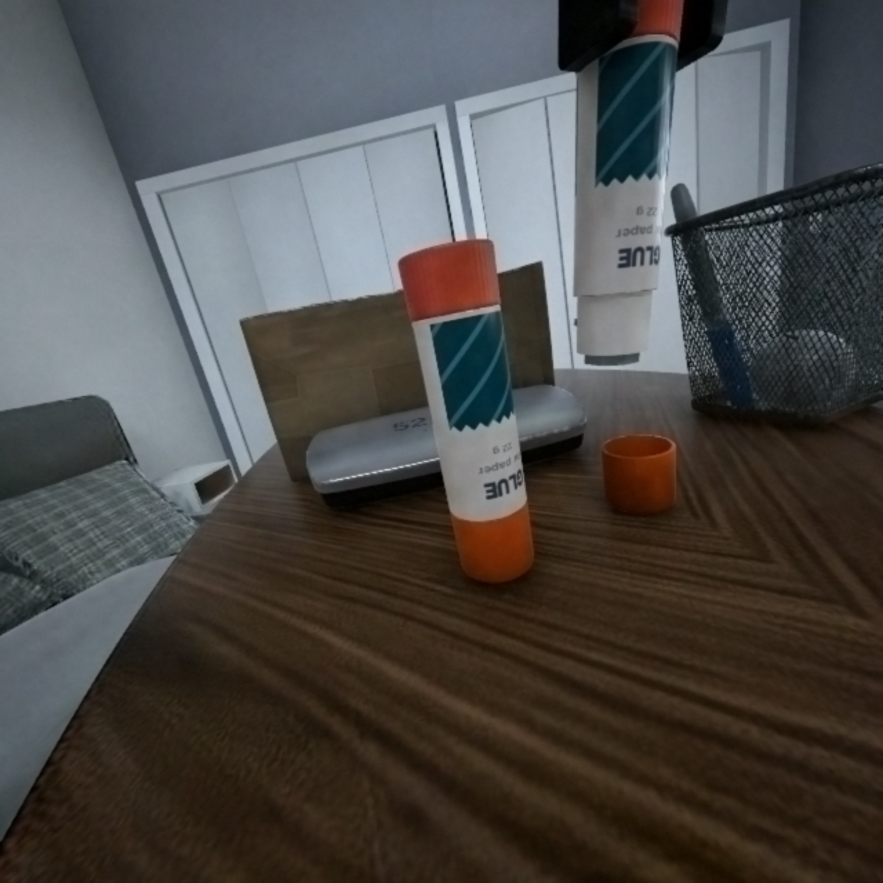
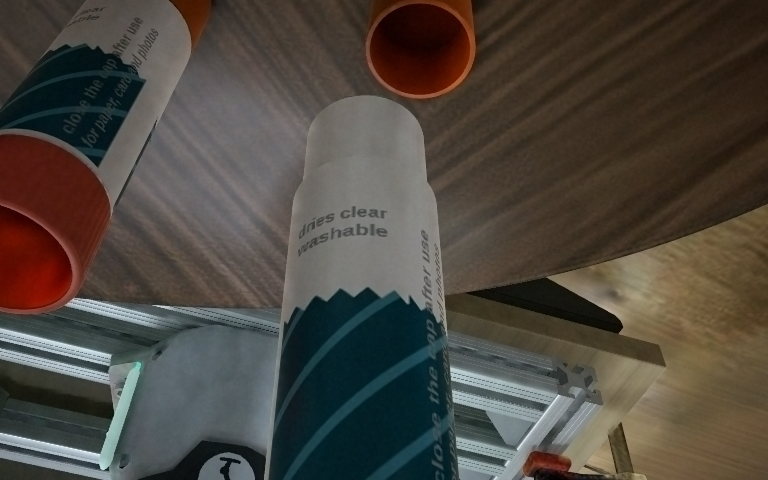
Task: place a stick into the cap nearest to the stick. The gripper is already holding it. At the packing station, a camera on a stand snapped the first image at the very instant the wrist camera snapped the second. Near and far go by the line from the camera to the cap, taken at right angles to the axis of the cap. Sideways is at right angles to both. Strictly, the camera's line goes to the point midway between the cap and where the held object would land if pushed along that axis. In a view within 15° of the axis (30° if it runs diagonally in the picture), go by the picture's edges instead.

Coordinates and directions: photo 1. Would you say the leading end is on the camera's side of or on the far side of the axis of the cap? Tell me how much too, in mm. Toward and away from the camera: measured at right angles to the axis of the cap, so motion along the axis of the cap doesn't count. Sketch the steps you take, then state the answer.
Photo 1: leading end at (610, 361), cap at (636, 445)
Photo 2: leading end at (365, 131), cap at (419, 50)
Let g be the gap along the axis, d the offset away from photo 1's camera, and s the offset to the right in photo 1
s ≈ -7.4 mm
In photo 1 it looks 30.7 mm out along the axis: 0.94 g + 0.35 d + 0.01 s = 30.7
In photo 2 it looks 16.1 mm out along the axis: 0.47 g - 0.59 d + 0.66 s = 16.1
Solving: g = 35.5 mm, d = -7.3 mm
So: 7.3 mm to the camera's side
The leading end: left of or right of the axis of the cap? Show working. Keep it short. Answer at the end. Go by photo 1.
Leading end at (610, 361), cap at (636, 445)
Gap along the axis ≈ 35.6 mm
Pushed straight in, it lands at (616, 453)
Its miss has a component of 20.9 px left
Scale that way ≈ 2.83 px/mm
Offset = 20.9 / 2.83 = 7.4 mm
So: Left
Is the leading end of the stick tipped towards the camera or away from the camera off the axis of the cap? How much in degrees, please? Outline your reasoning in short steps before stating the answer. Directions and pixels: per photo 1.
If it were straight, the stick would be seen about 81° from end-on
It's seen about 80° from end-on
Its back end leans 81 - 80 = 1° towards the camera, so its leading end points away from the camera
So: 1° away
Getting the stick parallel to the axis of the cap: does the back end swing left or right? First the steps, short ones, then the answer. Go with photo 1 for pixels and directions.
Leading end at (610, 361)
50 mm back along its center line: (617, 202)
If it were straight, that would be at (600, 206)
The difference has a component of 17.6 px right
At about 3.53 px/mm, that's 17.6 / 3.53 = 5.0 mm
Its back end leans asin(5.0 / 50) = 6° that way, so its leading end points left
So: Left
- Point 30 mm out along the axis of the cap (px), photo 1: (633, 370)
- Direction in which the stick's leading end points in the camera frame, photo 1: [0.10, 0.94, 0.34]
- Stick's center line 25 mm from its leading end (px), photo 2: (364, 217)
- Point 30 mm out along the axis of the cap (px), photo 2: (417, 119)
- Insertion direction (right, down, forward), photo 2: [0.05, -0.66, 0.75]
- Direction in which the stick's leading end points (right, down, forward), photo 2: [-0.01, -0.72, 0.69]
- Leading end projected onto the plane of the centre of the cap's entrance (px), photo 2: (376, 47)
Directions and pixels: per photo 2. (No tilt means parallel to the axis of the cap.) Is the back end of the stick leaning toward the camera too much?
No
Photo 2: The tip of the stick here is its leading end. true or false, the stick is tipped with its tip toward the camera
true
